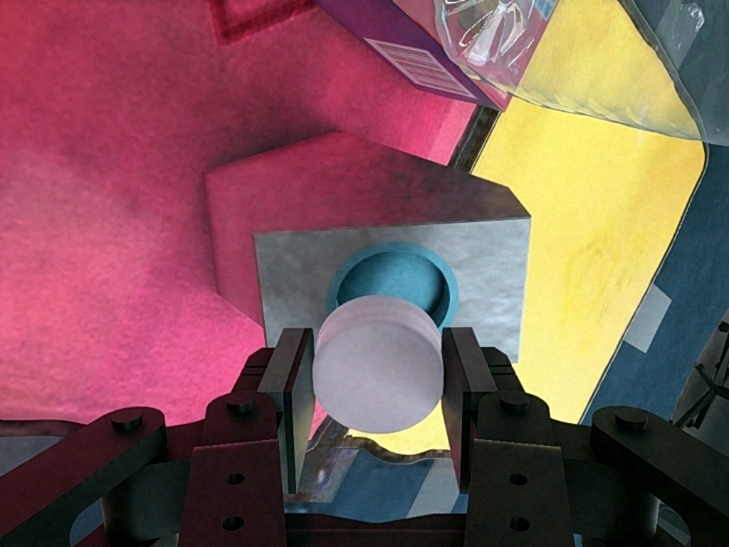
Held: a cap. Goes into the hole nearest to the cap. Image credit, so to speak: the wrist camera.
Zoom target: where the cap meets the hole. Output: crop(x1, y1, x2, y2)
crop(270, 160, 540, 430)
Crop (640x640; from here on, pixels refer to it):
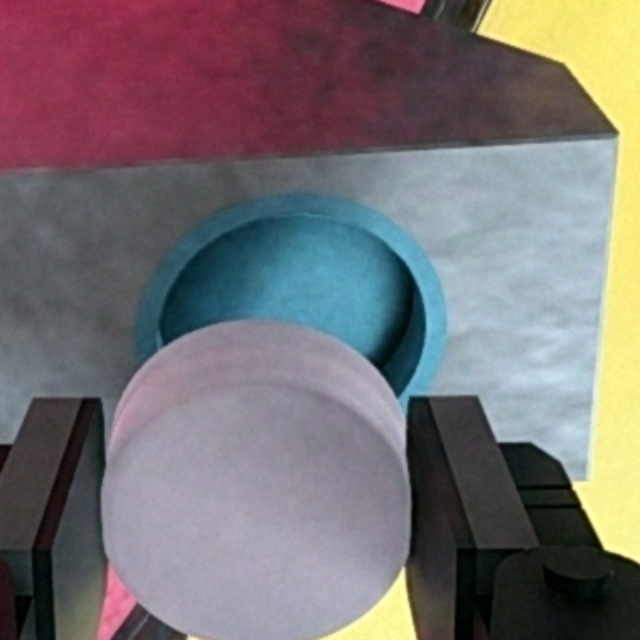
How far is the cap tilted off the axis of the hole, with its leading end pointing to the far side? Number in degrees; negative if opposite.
1.4
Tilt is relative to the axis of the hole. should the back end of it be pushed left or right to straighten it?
right
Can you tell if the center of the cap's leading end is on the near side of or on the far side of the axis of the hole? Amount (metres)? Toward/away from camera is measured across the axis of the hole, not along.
near side, 0.002 m
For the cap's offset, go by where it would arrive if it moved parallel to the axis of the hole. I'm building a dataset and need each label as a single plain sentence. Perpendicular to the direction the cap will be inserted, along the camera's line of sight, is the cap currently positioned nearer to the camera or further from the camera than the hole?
It is positioned nearer to the camera.
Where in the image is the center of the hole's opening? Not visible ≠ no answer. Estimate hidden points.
[292, 336]
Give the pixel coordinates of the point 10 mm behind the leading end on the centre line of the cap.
[256, 502]
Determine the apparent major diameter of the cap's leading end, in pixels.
296 px
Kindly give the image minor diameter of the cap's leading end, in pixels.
249 px
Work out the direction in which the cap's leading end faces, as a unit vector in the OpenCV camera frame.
[0.05, -0.45, 0.89]
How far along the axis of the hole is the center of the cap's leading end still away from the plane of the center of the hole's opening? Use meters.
0.027 m
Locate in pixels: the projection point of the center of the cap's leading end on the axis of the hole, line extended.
[317, 454]
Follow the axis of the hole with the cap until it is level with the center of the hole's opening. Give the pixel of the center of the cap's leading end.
[241, 331]
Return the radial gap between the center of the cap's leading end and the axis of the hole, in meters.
0.007 m
